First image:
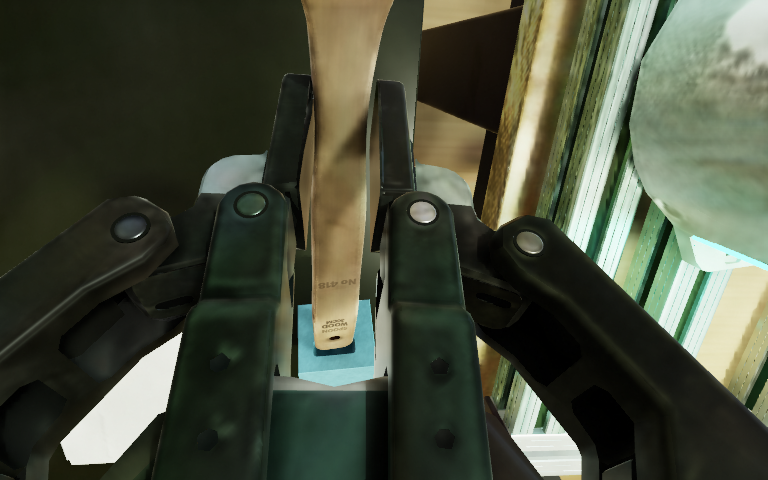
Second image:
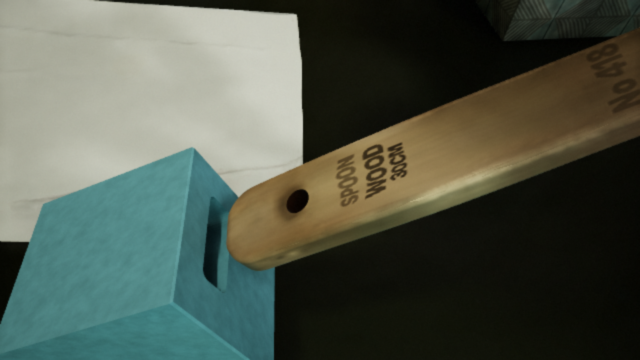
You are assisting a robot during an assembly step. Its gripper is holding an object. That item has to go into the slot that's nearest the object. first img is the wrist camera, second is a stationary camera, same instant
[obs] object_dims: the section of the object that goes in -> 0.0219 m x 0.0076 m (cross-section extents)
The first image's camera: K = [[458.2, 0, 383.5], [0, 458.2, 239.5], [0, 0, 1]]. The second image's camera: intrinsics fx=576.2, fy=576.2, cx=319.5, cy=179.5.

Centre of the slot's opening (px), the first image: (334, 346)
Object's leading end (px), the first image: (333, 343)
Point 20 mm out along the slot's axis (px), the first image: (332, 331)
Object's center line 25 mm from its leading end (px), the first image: (333, 329)
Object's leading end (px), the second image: (233, 237)
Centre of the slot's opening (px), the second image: (218, 242)
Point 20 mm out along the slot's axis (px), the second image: (290, 219)
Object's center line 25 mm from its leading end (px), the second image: (318, 203)
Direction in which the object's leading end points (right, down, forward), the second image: [-0.85, 0.35, 0.40]
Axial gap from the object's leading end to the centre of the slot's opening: 4 mm
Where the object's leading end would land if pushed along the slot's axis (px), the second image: (218, 242)
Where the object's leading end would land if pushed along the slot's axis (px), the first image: (333, 346)
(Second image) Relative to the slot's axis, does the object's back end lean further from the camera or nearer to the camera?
Nearer
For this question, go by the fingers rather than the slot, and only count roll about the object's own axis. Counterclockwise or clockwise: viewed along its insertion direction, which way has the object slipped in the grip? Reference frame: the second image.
It has slipped counterclockwise in the grip.
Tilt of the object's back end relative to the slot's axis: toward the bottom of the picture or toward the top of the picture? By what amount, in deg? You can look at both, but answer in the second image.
Up, 3°
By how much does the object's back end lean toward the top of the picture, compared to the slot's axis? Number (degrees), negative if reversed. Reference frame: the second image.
+3
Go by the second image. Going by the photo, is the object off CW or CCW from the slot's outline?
It's off 4° CCW.
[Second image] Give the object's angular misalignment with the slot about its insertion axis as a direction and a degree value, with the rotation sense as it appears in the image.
anticlockwise 4 deg
